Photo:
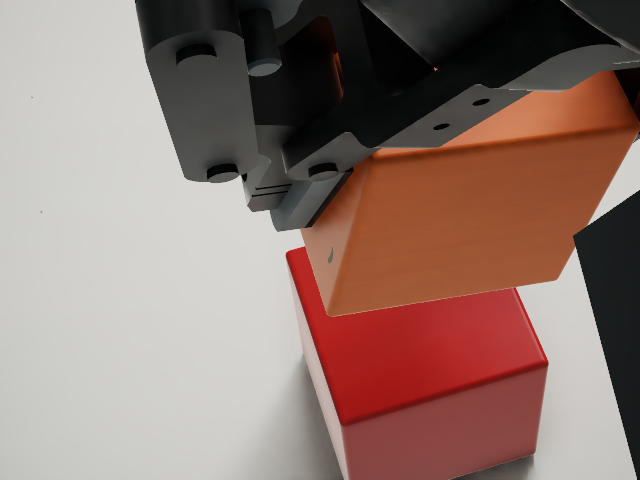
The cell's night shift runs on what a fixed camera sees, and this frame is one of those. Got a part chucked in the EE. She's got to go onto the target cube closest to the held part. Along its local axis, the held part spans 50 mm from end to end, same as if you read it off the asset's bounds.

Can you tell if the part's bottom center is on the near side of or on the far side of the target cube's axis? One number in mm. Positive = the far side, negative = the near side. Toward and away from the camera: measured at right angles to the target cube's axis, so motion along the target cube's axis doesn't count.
-0.3

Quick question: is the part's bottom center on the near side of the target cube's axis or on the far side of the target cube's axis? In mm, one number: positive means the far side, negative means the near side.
-0.3

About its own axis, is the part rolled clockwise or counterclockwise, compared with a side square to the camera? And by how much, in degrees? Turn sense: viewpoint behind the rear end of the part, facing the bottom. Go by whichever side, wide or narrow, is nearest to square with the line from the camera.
Counterclockwise, 33.0 degrees

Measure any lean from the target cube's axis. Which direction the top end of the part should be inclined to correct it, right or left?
It should be inclined to the left.

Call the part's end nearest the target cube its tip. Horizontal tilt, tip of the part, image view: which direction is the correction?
Right

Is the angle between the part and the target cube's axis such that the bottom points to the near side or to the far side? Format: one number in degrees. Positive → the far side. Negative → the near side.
-1.3

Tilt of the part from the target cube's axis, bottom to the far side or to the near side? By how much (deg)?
Near side, 1.3 degrees

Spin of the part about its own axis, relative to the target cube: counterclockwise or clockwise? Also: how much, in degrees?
Clockwise, 0.4 degrees

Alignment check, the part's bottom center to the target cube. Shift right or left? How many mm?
Right, 0.1 mm

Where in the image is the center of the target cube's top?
(412, 304)

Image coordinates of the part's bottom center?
(408, 201)

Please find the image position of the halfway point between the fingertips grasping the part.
(418, 158)

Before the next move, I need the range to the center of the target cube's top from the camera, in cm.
30.8 cm

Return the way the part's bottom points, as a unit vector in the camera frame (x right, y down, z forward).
[-0.15, 0.57, 0.81]

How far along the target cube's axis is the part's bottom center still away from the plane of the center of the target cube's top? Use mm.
42.6 mm

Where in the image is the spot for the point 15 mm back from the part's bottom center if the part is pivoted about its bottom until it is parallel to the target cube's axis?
(407, 158)

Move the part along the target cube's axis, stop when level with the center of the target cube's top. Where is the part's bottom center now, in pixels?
(412, 305)
